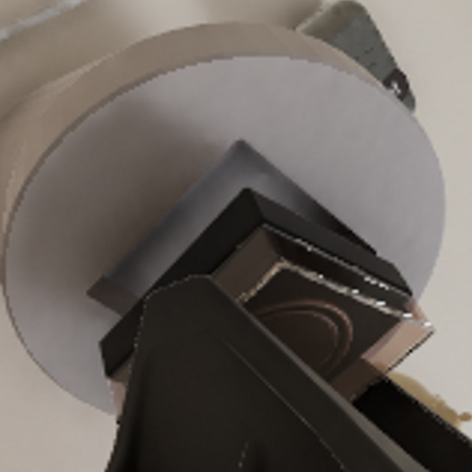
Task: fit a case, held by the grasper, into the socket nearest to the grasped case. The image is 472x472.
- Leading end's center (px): (251, 303)
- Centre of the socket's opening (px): (238, 275)
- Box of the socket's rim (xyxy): [84, 136, 379, 380]
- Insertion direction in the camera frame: [-0.26, -0.43, 0.87]
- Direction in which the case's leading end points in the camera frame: [-0.30, -0.55, 0.78]
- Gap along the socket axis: 11 mm
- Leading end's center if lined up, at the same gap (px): (253, 310)
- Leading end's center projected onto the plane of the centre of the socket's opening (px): (237, 268)
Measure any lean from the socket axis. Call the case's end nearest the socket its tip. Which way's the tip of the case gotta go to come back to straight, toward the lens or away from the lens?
Away
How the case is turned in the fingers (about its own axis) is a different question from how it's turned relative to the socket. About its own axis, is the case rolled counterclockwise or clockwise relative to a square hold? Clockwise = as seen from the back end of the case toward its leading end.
Counterclockwise
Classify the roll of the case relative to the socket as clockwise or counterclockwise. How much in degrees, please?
6° counterclockwise
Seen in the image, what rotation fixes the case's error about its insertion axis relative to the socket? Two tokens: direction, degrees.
clockwise 6
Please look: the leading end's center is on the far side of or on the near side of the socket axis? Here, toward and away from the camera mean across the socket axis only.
Near side
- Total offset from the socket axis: 2 mm
